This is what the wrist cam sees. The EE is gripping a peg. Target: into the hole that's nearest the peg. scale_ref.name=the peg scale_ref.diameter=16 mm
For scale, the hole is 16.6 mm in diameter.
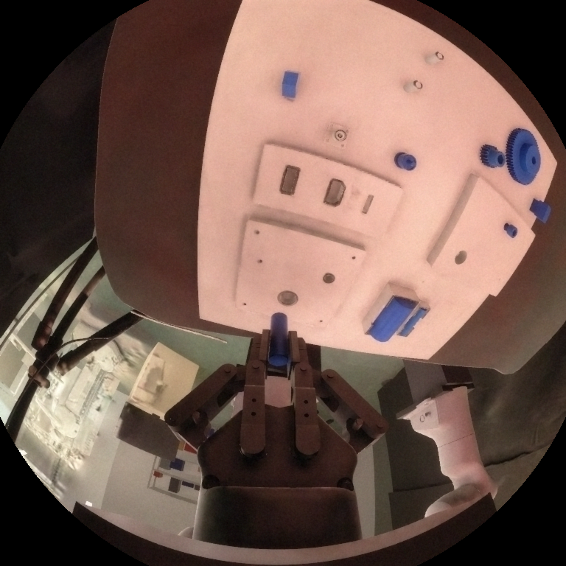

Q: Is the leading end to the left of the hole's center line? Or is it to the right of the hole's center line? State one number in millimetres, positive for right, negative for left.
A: -6.3
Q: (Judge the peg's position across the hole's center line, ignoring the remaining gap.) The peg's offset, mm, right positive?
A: -6.3 mm
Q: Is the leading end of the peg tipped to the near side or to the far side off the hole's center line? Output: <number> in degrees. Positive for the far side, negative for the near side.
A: 5
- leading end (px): (279, 318)
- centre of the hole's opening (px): (287, 298)
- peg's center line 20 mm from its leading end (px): (278, 333)
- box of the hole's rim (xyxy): [279, 292, 295, 304]
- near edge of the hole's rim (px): (288, 292)
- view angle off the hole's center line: 43 degrees
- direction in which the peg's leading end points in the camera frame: [0.00, -0.55, 0.83]
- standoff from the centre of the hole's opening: 31.1 mm
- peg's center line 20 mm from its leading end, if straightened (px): (277, 335)
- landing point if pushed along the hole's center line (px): (282, 296)
